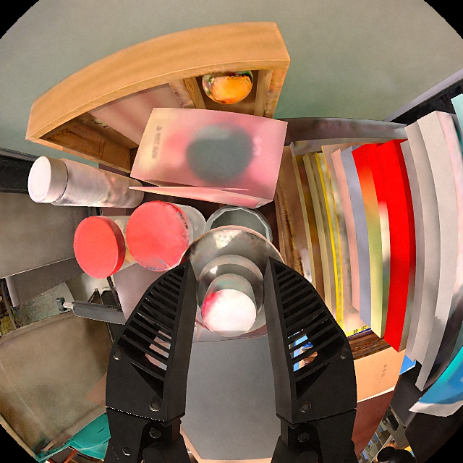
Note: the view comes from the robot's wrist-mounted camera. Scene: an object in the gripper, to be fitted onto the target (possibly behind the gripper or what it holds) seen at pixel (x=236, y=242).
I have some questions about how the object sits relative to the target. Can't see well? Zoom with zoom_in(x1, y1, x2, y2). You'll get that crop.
zoom_in(150, 200, 340, 390)
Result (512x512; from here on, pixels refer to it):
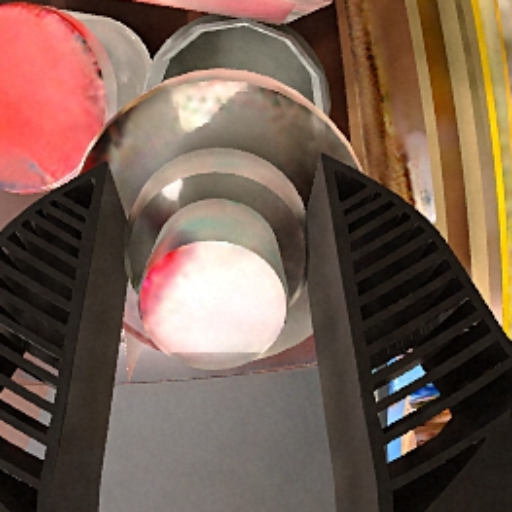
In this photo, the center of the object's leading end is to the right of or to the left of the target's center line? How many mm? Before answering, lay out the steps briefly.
Leading end at (221, 202), target at (234, 114)
Gap along the axis ≈ 34.8 mm
Pushed straight on, it lands at (227, 168)
Its miss has a component of 7.2 px to the left
Scale that way ≈ 3.47 px/mm
Offset = 7.2 / 3.47 = 2.1 mm
Final answer: Left, 2.1 mm
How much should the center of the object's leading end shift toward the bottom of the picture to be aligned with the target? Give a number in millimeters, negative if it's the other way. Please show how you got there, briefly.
Leading end at (221, 202), target at (234, 114)
Gap along the axis ≈ 34.8 mm
Pushed straight on, it lands at (227, 168)
Its miss has a component of 54.6 px toward the bottom of the picture
Scale that way ≈ 3.41 px/mm
Offset = 54.6 / 3.41 = 16.0 mm
Final answer: -16.0
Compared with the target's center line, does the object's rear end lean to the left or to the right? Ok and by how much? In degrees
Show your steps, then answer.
Leading end at (221, 202)
50 mm back along its center line: (213, 293)
If it were straight, that would be at (205, 300)
The difference has a component of 7.8 px to the right
At about 6.95 px/mm, that's 7.8 / 6.95 = 1.1 mm
Its rear end leans asin(1.1 / 50) = 1° that way, so its leading end points to the left
Final answer: Right, 1°
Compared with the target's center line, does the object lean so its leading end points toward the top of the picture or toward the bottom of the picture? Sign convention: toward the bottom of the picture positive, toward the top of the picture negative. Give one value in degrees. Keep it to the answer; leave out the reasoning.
1
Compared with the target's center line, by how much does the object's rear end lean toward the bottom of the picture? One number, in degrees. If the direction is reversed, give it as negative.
-1
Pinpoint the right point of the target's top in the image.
(329, 114)
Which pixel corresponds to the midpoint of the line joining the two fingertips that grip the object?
(215, 199)
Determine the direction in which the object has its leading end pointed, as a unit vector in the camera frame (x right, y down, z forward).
[0.03, -0.06, 1.00]
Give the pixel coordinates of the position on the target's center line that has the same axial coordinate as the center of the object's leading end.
(230, 134)
